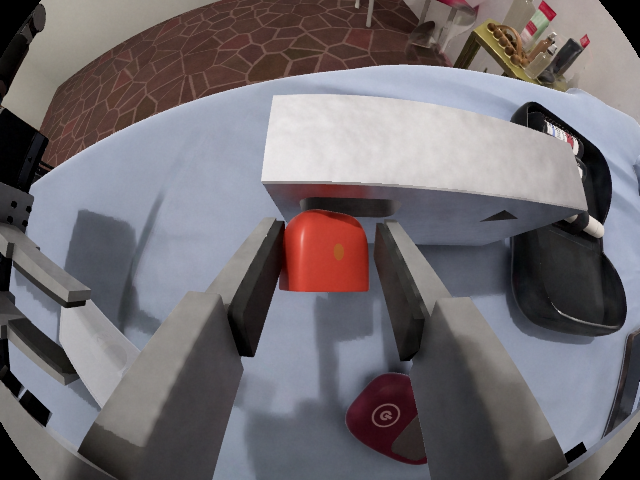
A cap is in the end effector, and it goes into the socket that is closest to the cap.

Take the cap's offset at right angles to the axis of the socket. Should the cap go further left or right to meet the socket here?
right
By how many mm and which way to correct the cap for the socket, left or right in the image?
8.0 mm right
